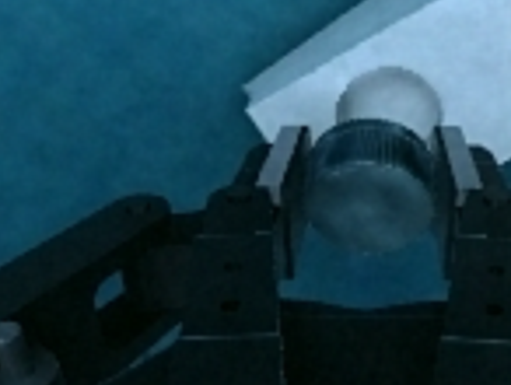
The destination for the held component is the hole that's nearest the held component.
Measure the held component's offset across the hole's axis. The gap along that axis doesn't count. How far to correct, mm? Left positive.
-5.6 mm

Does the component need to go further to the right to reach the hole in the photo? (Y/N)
Y

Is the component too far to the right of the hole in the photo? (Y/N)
N

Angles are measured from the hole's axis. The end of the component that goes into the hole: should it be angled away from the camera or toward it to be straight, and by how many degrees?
Away from the camera, 14.3°
